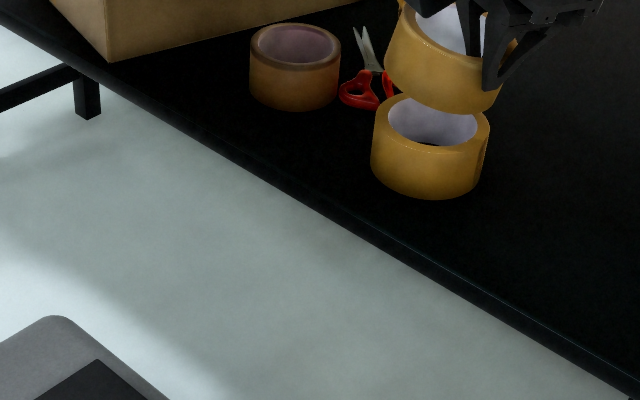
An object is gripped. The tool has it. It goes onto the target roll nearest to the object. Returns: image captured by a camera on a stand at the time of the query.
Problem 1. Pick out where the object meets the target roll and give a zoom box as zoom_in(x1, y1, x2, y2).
zoom_in(340, 10, 540, 210)
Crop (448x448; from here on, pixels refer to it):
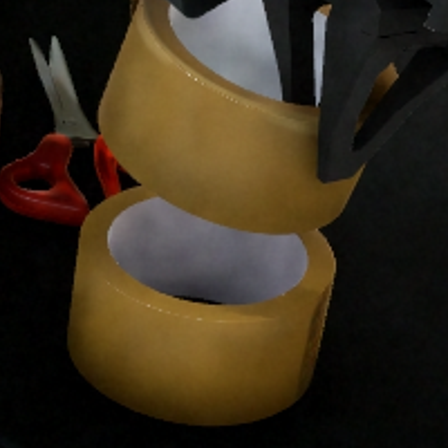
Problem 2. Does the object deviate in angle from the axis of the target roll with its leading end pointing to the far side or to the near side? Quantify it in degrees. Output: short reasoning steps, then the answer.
Leading end at (223, 152)
30 mm back along its center line: (252, 83)
If it were straight, that would be at (235, 78)
The difference has a component of 0.9 px to the near side
At about 1.36 px/mm, that's 0.9 / 1.36 = 0.7 mm
Its back end leans asin(0.7 / 30) = 1° that way, so its leading end points to the far side
So: 1° to the far side
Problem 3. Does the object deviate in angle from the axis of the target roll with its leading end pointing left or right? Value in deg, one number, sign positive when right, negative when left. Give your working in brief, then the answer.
Leading end at (223, 152)
30 mm back along its center line: (252, 83)
If it were straight, that would be at (235, 78)
The difference has a component of 17.9 px right
At about 2.87 px/mm, that's 17.9 / 2.87 = 6.2 mm
Its back end leans asin(6.2 / 30) = 12° that way, so its leading end points left
So: -12
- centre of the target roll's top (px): (207, 247)
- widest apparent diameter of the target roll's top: 257 px
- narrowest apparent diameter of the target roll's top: 137 px
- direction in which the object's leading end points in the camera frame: [-0.27, 0.72, 0.64]
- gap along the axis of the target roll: 41.4 mm
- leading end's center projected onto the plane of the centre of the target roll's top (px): (206, 248)
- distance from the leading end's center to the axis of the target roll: 0.5 mm
